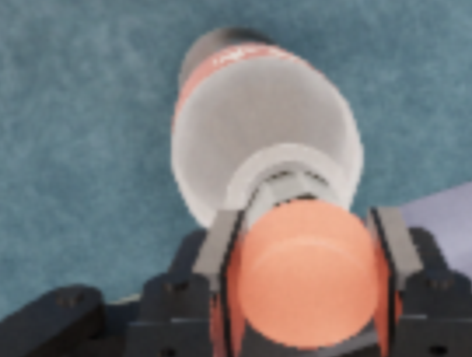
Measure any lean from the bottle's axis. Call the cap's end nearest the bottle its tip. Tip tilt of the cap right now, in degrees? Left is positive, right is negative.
-12°

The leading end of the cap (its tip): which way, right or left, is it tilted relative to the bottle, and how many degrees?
Right, 12°

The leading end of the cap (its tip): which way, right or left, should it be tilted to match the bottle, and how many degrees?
Left, 12°

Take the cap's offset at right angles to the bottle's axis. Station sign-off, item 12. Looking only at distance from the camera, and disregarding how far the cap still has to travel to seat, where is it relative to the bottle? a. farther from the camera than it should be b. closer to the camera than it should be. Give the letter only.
a

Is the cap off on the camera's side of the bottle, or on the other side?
the other side

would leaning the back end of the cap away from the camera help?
no
